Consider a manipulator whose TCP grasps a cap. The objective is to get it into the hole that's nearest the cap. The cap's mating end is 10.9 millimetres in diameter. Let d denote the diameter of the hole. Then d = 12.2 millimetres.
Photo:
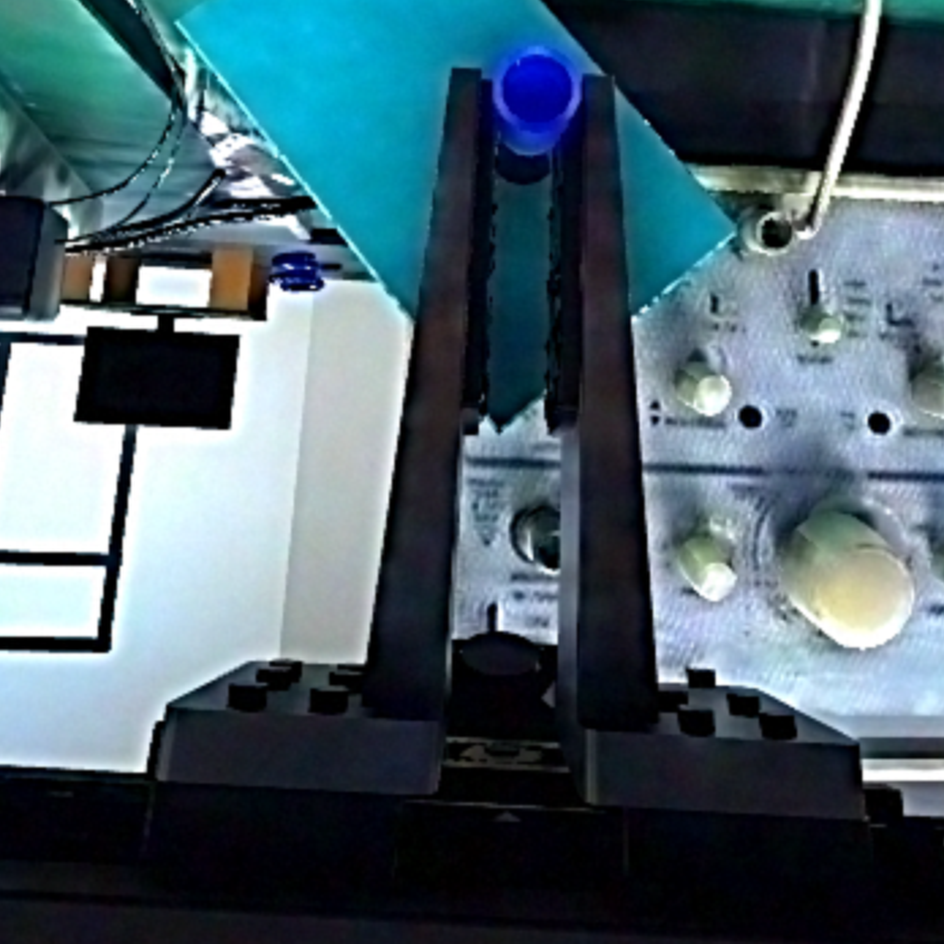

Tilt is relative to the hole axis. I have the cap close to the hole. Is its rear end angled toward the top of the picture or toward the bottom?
Bottom
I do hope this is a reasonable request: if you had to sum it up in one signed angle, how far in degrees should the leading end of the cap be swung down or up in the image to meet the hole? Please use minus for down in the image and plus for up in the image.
-4°
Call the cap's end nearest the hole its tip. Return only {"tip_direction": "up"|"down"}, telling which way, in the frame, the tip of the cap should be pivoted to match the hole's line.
{"tip_direction": "down"}
